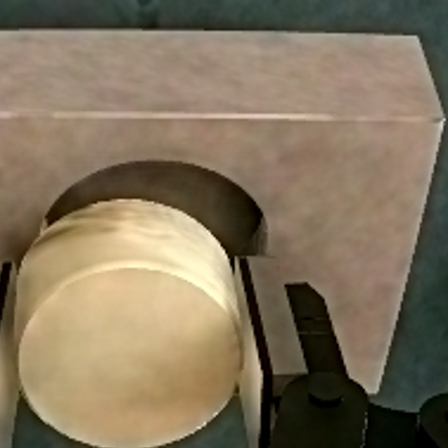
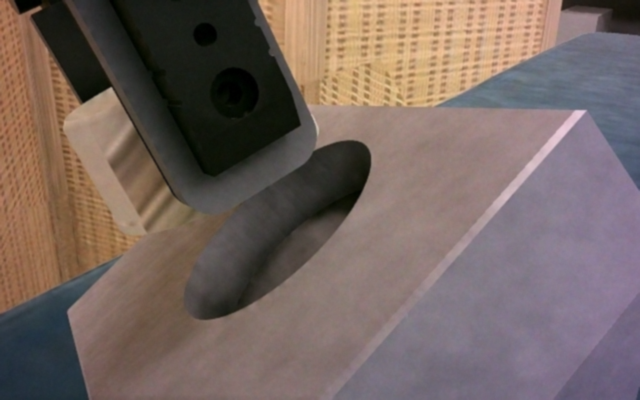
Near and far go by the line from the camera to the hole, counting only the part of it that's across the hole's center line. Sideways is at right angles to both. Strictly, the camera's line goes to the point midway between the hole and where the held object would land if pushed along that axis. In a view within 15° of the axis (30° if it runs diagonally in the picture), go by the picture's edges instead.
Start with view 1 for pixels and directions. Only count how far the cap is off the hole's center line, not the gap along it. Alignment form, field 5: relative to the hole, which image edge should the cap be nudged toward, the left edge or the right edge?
Right edge

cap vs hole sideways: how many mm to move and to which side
5 mm, right

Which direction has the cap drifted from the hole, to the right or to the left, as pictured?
It has drifted to the left.

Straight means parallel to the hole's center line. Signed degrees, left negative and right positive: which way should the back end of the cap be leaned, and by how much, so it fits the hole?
-3°

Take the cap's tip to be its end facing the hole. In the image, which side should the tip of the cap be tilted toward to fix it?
Right

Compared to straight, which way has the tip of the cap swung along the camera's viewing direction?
Away from the camera

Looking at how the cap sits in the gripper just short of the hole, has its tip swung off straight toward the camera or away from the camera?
Its tip has swung 15° away from the camera.
